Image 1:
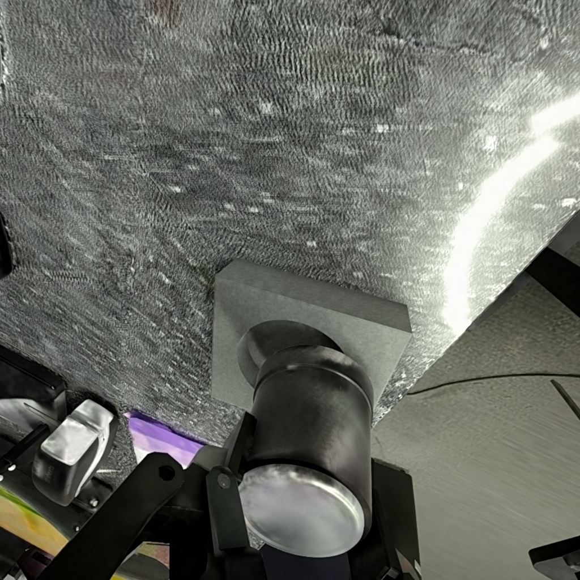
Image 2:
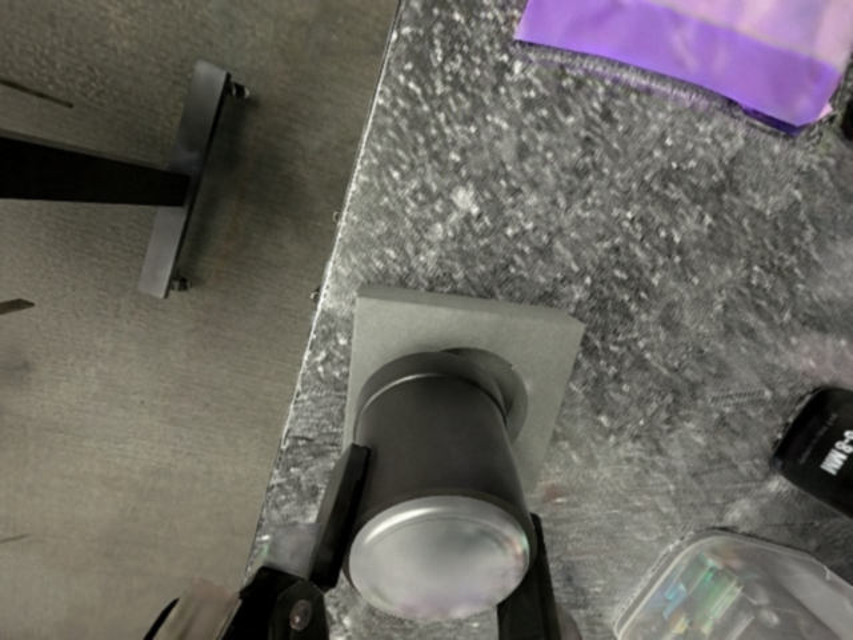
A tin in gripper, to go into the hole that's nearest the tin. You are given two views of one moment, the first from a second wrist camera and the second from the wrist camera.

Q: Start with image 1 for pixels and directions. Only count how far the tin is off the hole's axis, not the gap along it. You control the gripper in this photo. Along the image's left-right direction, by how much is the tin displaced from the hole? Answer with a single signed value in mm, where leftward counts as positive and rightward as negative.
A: -18.4 mm
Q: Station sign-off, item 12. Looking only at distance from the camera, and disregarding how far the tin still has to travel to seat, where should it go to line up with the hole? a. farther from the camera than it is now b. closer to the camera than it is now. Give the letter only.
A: b
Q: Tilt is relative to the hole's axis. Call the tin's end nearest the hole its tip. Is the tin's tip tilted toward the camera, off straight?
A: No.
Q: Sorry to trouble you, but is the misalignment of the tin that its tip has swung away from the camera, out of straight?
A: Yes
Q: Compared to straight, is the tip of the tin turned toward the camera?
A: No
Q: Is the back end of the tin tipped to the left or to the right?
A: right
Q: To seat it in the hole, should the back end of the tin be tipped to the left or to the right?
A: left
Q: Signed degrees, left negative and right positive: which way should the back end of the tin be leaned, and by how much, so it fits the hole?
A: -3°
